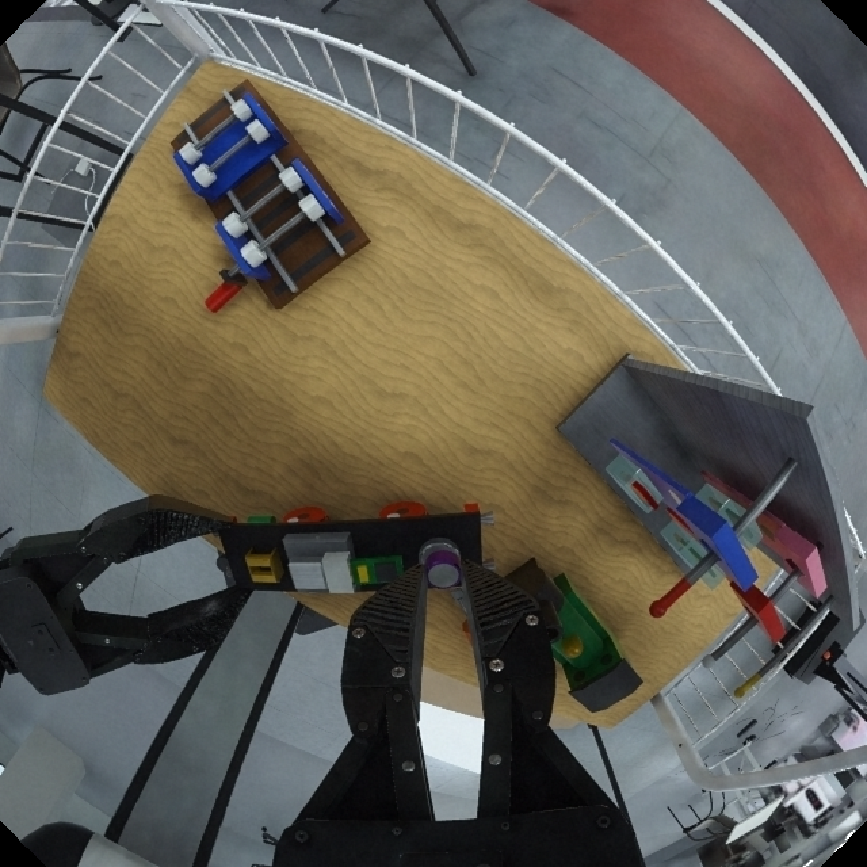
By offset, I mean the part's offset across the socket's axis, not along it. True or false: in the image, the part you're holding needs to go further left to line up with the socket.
True
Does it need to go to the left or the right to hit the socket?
left
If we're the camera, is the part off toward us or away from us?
toward us
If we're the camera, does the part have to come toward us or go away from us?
away from us
